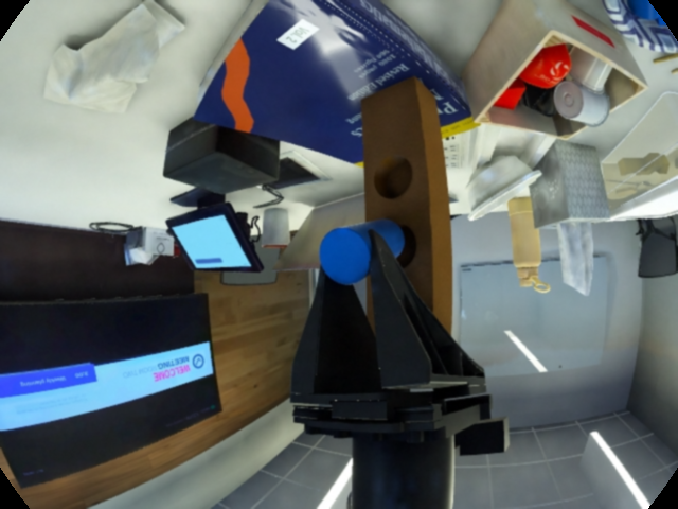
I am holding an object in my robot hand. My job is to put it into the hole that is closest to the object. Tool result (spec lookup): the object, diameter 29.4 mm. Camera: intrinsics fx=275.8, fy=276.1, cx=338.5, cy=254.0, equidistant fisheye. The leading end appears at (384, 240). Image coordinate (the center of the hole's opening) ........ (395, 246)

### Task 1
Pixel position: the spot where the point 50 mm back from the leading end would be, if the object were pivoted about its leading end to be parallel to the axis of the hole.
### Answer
(332, 233)
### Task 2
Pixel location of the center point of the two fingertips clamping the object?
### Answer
(353, 243)
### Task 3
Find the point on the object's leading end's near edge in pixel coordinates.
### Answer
(404, 241)
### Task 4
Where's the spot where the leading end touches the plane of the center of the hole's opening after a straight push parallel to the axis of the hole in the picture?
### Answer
(391, 240)
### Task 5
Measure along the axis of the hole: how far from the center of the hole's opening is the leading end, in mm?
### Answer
9 mm
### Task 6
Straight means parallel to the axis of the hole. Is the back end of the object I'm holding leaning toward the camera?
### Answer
Yes.
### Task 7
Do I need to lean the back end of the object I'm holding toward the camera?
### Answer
No.
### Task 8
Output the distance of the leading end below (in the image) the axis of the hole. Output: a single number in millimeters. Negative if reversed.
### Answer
-3
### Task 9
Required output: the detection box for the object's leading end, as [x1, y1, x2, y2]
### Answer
[365, 218, 404, 260]
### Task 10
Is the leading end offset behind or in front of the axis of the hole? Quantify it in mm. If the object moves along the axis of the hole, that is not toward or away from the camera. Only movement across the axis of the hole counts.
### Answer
Behind, 4 mm
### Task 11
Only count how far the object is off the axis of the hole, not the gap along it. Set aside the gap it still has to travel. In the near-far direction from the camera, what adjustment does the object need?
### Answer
Move it nearer the camera.
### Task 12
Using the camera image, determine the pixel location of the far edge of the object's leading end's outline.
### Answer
(365, 238)
